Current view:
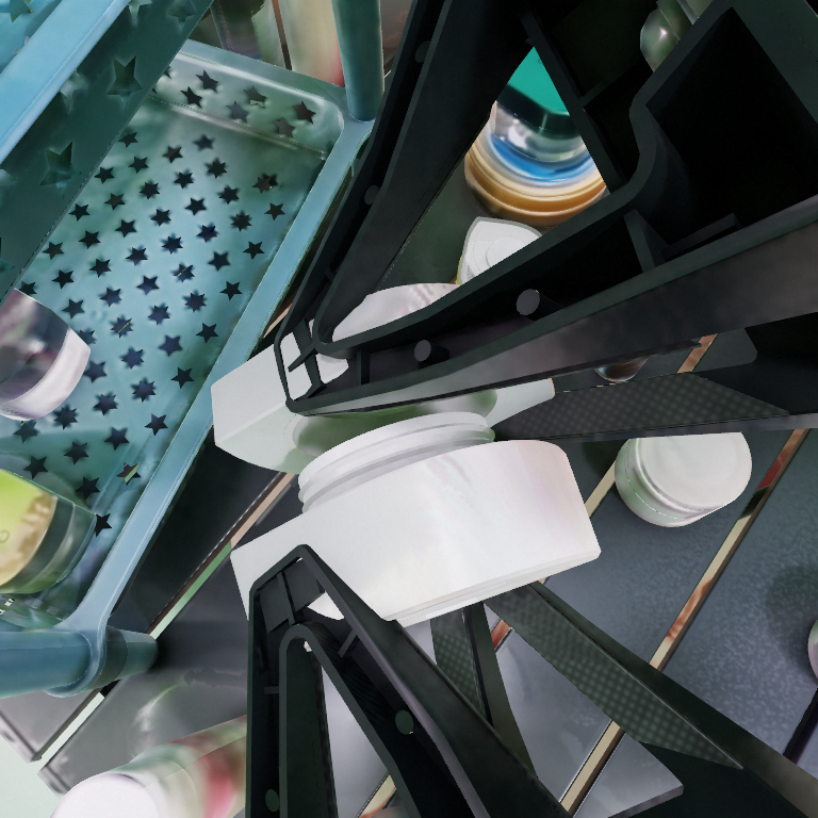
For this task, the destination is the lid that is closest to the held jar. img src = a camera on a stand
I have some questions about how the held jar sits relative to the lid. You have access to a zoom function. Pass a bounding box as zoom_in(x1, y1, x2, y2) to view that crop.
zoom_in(180, 300, 540, 660)
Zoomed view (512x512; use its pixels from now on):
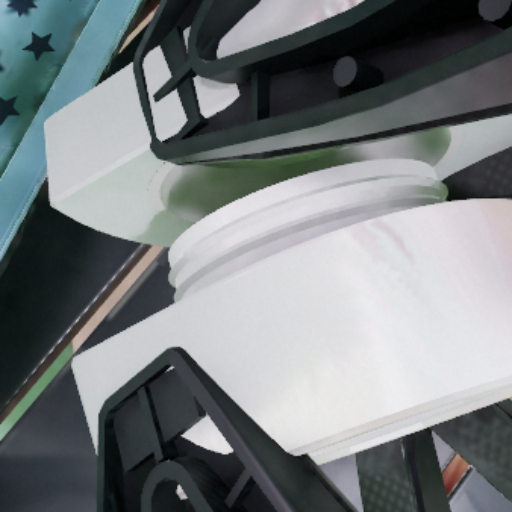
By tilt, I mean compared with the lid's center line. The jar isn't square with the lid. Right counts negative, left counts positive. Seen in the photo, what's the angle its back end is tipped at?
-5.7°
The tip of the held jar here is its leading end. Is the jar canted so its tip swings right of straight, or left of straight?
Left
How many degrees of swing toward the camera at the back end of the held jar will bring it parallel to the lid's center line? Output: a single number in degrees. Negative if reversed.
+2.8
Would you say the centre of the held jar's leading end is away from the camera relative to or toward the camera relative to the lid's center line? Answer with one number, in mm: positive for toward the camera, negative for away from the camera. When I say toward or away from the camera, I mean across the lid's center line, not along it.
-1.8
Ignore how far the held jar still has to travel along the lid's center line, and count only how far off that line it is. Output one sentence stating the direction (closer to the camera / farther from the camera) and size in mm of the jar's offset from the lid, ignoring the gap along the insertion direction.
The jar is 1.8 mm farther from the camera.
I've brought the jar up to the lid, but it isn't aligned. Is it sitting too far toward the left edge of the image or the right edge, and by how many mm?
The left edge, 1.7 mm
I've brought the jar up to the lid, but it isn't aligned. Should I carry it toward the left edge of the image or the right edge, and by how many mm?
The right edge, 1.7 mm
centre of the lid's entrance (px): (308, 174)
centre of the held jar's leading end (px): (304, 220)
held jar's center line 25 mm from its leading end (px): (367, 411)
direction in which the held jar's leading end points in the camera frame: [-0.31, -0.89, 0.32]
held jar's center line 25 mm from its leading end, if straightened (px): (346, 416)
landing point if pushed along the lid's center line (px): (296, 182)
